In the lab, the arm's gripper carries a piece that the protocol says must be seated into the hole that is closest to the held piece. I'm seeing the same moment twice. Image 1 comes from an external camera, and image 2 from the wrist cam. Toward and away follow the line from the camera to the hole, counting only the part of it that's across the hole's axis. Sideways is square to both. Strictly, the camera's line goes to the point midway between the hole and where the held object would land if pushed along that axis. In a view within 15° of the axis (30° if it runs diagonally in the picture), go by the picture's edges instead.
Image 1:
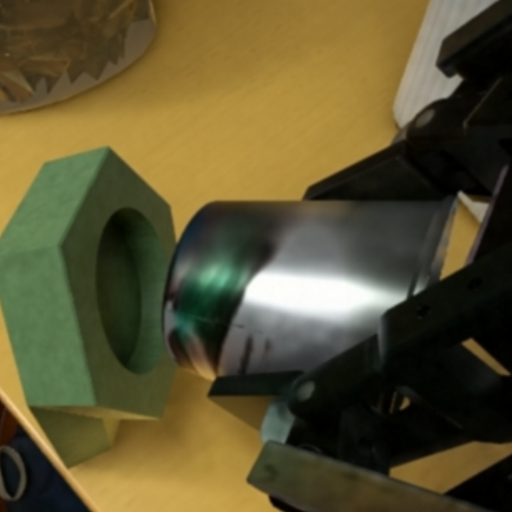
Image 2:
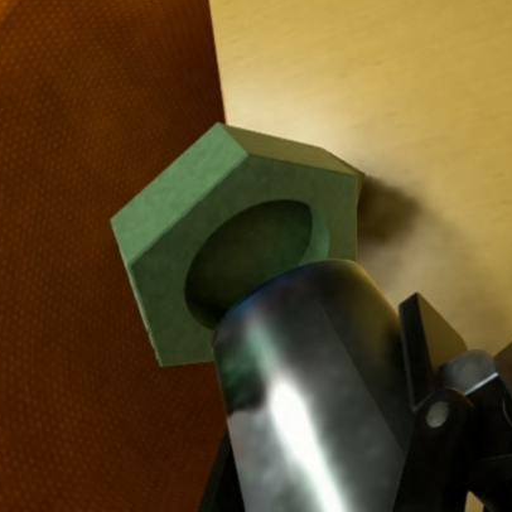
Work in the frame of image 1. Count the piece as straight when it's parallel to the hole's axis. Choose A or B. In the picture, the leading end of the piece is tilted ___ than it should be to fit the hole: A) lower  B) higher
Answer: B
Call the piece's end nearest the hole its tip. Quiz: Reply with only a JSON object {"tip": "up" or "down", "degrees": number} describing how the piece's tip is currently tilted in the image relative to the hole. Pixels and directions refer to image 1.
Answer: {"tip": "up", "degrees": 16}
